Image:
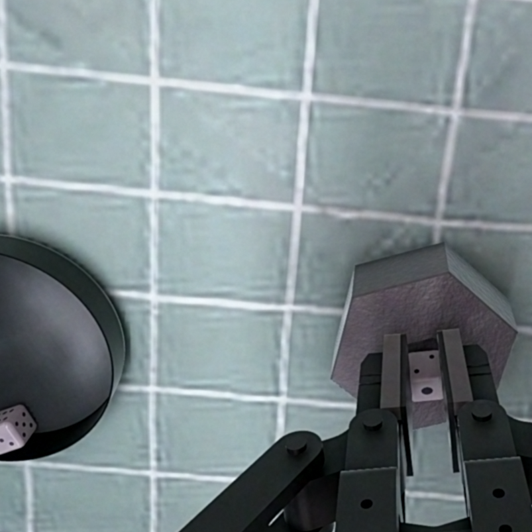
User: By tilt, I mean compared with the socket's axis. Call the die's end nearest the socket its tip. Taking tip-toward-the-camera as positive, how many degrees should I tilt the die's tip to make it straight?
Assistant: -15 degrees

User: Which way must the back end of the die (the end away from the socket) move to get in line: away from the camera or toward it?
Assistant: Toward it

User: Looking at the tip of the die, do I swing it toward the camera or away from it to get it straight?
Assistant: Away

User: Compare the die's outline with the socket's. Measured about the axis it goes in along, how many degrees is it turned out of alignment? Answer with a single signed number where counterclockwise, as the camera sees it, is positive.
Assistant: -10 degrees

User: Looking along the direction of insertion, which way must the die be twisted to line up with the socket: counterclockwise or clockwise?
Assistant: counterclockwise
